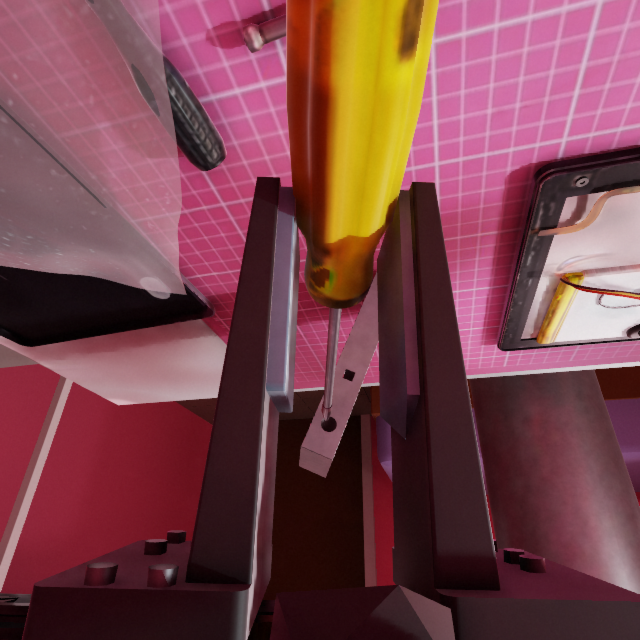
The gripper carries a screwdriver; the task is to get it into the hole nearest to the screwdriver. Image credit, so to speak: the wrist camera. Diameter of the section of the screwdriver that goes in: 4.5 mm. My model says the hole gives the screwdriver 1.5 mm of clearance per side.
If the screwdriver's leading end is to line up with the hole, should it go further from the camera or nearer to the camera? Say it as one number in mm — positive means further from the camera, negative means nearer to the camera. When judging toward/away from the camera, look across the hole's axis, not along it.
2.8
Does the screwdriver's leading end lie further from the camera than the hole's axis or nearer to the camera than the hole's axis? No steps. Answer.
nearer
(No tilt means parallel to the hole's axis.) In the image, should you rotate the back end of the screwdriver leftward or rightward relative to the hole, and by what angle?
Rightward, 3°
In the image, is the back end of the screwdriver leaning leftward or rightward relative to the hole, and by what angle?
Leftward, 3°
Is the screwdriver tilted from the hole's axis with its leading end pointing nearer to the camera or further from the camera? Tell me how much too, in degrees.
1 deg nearer
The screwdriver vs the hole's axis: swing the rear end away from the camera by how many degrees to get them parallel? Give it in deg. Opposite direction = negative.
-1
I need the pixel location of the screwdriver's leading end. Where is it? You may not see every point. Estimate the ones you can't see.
(326, 418)
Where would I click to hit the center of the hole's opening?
(328, 424)
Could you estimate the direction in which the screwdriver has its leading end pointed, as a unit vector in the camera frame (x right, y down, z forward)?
[-0.01, 0.54, 0.84]
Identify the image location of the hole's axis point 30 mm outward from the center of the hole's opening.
(334, 402)
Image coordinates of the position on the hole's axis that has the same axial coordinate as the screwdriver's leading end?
(331, 413)
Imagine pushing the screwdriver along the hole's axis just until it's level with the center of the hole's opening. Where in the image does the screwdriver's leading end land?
(323, 428)
